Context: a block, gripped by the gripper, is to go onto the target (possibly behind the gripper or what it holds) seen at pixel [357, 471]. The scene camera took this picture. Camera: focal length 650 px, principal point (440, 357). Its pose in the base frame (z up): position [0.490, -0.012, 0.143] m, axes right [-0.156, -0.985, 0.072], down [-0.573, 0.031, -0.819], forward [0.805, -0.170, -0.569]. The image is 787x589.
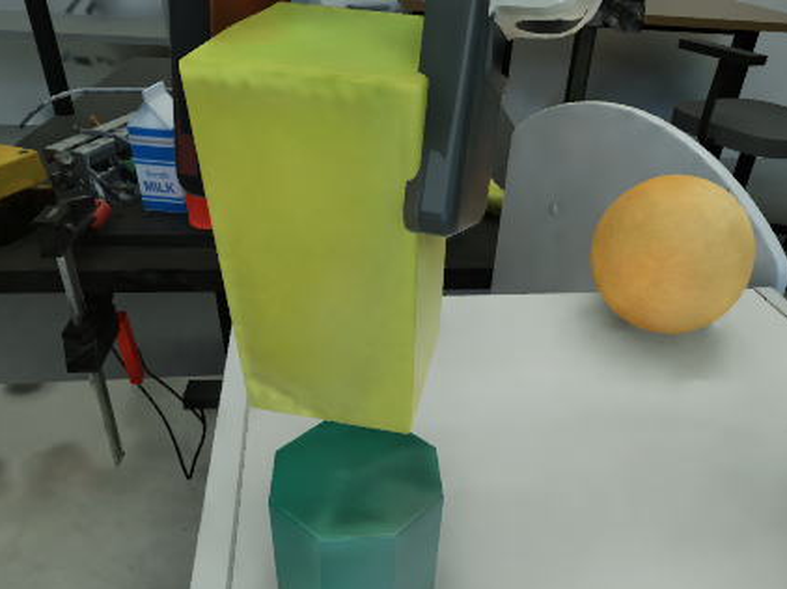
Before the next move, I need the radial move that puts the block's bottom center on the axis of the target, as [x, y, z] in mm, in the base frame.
[1.3, -1.3, 0.0]
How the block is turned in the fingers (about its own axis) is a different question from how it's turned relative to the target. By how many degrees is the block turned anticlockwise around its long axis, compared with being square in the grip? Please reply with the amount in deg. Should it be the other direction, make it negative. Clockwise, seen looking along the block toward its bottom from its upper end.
6
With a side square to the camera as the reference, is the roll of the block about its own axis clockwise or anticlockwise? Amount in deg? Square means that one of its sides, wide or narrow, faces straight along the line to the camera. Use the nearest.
Clockwise, 18°
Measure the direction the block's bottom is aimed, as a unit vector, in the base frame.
[0.12, -0.04, -0.99]
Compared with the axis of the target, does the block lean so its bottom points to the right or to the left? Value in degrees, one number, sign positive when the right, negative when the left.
2
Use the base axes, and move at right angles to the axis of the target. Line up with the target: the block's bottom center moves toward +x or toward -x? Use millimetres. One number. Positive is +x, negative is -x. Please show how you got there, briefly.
Move to the right ≈ 1.2 mm, along [-0.05, -1.00, 0.00]
Move away from the viewer ≈ 1.4 mm, along [1.00, -0.05, 0.00]
x: 1.2 × -0.05 + 1.4 × 1.0 = 1.3 mm
Answer: 1.3
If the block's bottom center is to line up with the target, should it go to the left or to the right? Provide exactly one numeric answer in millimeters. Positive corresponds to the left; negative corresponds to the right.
-1.2
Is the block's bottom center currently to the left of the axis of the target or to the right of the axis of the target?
Left
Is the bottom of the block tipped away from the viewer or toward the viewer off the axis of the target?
Away
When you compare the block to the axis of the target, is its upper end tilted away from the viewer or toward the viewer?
Toward
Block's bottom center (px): (351, 367)
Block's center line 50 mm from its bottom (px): (337, 110)
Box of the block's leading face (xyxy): [247, 310, 440, 437]
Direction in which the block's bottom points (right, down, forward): [-0.05, 0.74, 0.67]
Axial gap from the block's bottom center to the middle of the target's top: 29.6 mm
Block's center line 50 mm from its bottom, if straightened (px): (349, 97)
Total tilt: 7°
